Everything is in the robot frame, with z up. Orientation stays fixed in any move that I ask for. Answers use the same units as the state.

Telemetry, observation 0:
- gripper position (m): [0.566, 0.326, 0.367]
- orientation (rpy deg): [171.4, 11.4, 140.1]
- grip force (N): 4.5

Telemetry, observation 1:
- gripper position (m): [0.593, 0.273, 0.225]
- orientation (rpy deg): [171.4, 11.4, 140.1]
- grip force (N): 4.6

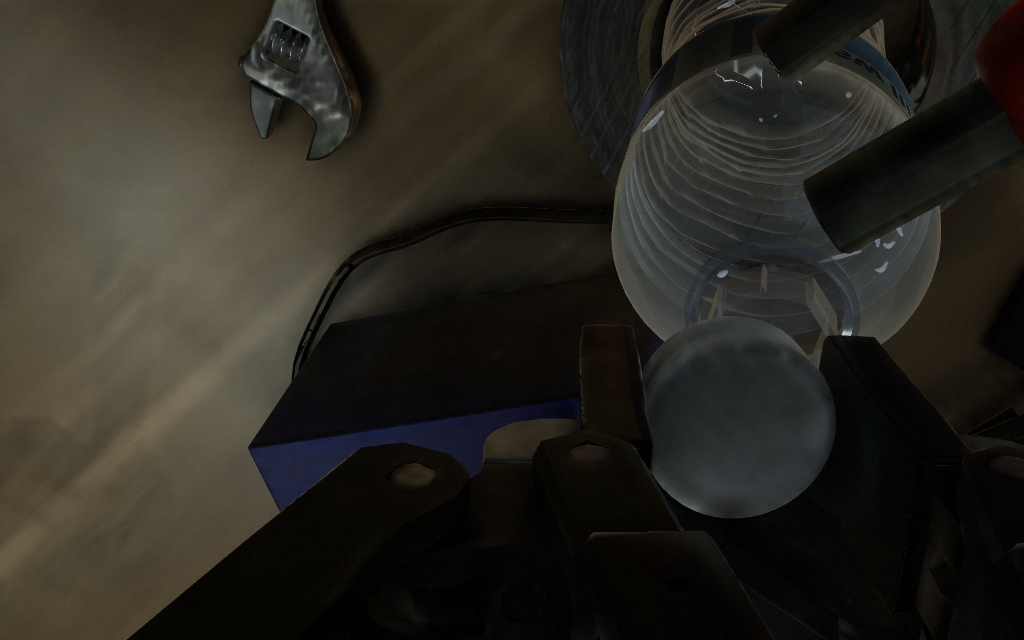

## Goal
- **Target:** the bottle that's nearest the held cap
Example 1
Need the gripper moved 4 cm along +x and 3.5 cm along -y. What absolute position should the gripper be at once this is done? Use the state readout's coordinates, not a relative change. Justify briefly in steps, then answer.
Now at [0.593, 0.273, 0.225]
Move by [0.040, -0.035, 0.000]
x: 0.593 + 0.040 = 0.633
y: 0.273 - 0.035 = 0.238
z: 0.225 + 0.000 = 0.225
Answer: [0.633, 0.238, 0.225]
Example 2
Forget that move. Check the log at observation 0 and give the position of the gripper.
[0.566, 0.326, 0.367]
